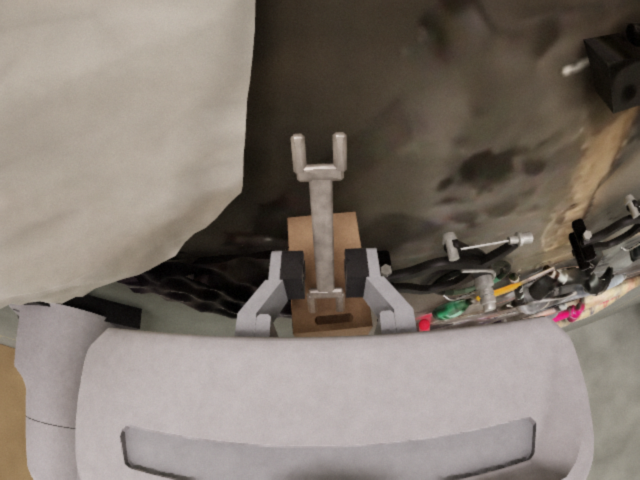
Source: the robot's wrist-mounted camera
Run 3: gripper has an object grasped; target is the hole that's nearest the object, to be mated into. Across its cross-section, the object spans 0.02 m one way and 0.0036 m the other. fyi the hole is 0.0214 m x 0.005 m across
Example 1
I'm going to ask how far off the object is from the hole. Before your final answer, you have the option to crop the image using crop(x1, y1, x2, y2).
crop(230, 190, 410, 370)
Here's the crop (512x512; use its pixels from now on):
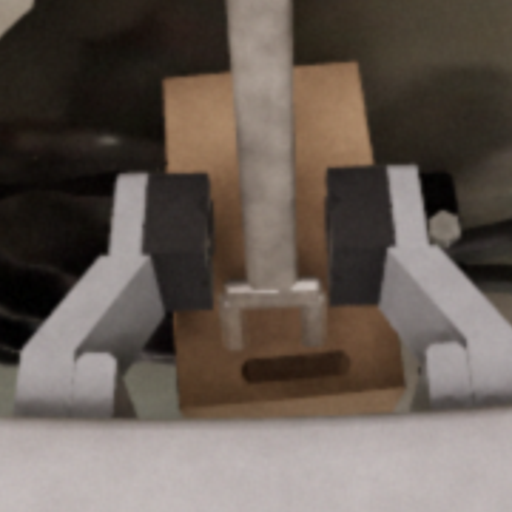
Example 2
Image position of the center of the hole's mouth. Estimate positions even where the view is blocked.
(296, 367)
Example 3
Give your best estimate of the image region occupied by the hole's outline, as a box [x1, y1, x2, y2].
[240, 349, 352, 384]
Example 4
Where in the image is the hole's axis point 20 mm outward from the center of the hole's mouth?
(296, 340)
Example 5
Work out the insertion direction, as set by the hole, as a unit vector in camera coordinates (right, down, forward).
[0.04, 0.46, 0.89]
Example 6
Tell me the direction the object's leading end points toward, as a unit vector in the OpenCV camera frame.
[0.04, 0.77, 0.64]
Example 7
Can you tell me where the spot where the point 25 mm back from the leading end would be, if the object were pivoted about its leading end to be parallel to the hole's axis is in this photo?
(272, 308)
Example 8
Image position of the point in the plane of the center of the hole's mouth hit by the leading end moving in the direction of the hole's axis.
(275, 347)
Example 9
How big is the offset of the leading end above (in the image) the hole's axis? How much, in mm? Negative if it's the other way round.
4.1
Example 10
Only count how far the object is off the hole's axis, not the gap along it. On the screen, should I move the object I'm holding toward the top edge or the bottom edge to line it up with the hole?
bottom
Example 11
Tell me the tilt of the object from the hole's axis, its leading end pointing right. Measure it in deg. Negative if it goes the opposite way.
0
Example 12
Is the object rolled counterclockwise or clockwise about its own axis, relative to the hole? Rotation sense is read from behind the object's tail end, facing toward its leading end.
Clockwise
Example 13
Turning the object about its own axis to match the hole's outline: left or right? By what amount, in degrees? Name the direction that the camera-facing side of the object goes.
3° right
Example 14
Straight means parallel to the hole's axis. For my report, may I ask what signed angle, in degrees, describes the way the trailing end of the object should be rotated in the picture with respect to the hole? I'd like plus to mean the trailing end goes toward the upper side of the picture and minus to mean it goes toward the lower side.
-22°
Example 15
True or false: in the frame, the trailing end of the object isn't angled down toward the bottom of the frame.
True
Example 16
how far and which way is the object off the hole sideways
4.1 mm left
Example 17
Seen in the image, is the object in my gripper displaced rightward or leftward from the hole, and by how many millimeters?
Leftward, 4.1 mm
